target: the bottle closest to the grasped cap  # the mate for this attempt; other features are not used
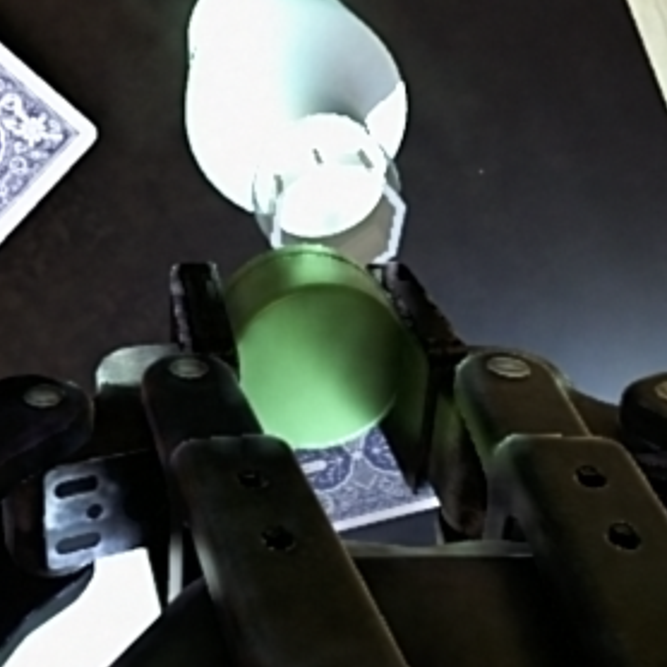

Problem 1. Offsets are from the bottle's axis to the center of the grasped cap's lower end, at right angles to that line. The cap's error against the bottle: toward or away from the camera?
Away

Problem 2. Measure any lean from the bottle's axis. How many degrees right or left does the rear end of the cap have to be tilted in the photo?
4° left.

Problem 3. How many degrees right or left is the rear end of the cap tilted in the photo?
4° right.

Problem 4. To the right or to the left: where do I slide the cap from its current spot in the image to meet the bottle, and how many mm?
To the right, 11 mm
